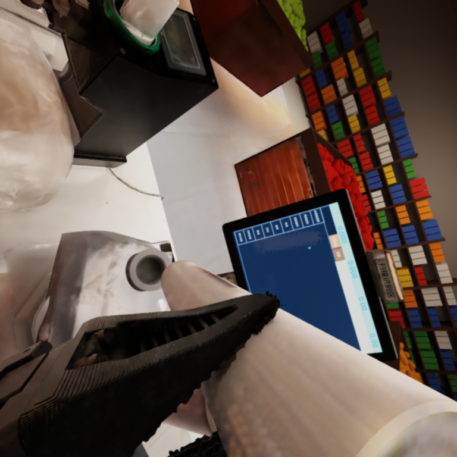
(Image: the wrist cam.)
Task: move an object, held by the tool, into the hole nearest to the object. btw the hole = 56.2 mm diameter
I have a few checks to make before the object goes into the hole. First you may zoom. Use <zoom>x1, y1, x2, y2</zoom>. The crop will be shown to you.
<zoom>70, 180, 250, 360</zoom>
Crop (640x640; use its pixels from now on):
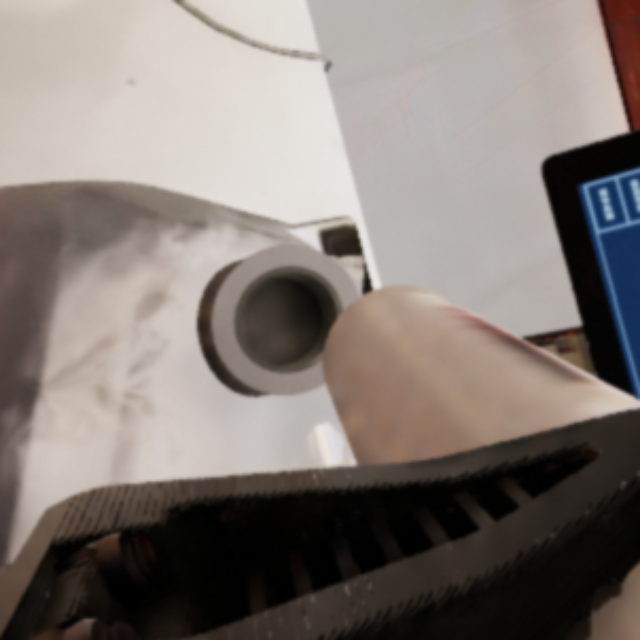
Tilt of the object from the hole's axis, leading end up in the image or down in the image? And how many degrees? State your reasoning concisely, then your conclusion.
Leading end at [397, 356]
50 mm back along its center line: [421, 383]
If it were straight, that would be at [449, 355]
The difference has a component of 28.4 px down in the image
At about 3.25 px/mm, that's 28.4 / 3.25 = 8.7 mm
Its tail end leans asin(8.7 / 50) = 10° that way, so its leading end points up in the image
So: 10° up
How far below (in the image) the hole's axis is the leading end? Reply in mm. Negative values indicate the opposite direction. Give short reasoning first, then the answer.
Leading end at [397, 356], hole at [290, 319]
Gap along the axis ≈ 228.9 mm
Pushed straight in, it lands at [268, 359]
Its miss has a component of 41.0 px down in the image
Scale that way ≈ 1.73 px/mm
Offset = 41.0 / 1.73 = 23.7 mm
So: +23.7
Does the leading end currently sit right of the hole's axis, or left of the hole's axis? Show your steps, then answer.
Leading end at [397, 356], hole at [290, 319]
Gap along the axis ≈ 228.9 mm
Pushed straight in, it lands at [268, 359]
Its miss has a component of 19.3 px left
Scale that way ≈ 1.74 px/mm
Offset = 19.3 / 1.74 = 11.1 mm
So: left
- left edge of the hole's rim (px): [240, 317]
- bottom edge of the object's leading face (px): [392, 429]
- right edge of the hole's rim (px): [337, 320]
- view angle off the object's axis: 13°
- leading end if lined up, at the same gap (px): [428, 292]
